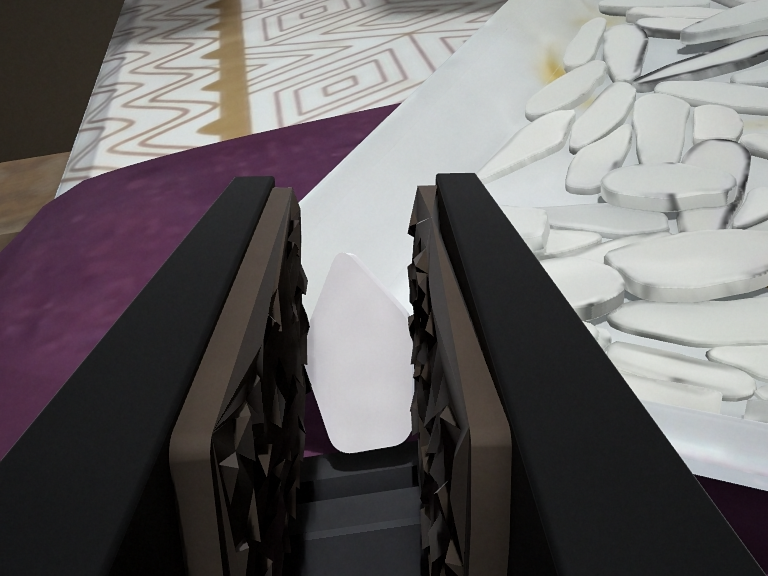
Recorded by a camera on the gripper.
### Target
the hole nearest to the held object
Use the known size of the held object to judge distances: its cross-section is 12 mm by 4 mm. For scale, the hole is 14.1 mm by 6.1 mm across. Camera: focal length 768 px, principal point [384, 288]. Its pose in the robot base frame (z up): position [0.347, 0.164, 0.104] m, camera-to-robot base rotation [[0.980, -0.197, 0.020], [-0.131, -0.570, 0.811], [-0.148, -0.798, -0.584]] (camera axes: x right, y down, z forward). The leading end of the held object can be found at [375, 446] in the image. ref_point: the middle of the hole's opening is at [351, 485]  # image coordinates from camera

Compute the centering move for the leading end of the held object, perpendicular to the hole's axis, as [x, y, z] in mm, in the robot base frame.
[-3.0, -3.1, 1.9]
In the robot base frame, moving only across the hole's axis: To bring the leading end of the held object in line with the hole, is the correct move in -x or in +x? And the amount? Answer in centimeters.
0.3 cm -x
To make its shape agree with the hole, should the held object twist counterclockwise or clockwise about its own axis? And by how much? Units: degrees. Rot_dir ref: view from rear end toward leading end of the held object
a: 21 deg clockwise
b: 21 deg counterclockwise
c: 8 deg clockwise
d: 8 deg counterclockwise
d
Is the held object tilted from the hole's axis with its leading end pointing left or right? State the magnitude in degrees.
1 deg left
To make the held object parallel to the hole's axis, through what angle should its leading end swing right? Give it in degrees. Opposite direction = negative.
1
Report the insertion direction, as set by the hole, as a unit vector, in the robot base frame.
[-0.04, -0.49, -0.87]
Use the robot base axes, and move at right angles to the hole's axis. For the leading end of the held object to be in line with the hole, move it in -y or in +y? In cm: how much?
0.3 cm -y
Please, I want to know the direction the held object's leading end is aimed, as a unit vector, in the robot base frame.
[-0.06, -0.58, -0.81]
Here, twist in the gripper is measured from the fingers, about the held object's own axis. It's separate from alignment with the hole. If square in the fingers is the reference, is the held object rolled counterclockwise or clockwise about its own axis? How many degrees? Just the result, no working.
10 deg clockwise
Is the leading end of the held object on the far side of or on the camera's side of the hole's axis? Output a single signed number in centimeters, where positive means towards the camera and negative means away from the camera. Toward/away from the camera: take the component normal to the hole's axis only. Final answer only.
-0.4
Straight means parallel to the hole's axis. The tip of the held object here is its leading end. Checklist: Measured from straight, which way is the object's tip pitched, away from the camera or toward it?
The tip is pitched 7° toward the camera.
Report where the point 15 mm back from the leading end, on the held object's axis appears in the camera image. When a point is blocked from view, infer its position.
[356, 310]
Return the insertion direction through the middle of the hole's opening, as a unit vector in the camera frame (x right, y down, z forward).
[0.15, 0.98, 0.12]
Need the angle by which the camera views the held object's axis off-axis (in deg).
79
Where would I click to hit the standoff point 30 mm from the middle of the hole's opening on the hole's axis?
[303, 199]
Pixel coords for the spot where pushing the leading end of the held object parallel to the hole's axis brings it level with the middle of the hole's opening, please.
[378, 468]
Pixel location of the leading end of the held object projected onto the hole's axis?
[347, 462]
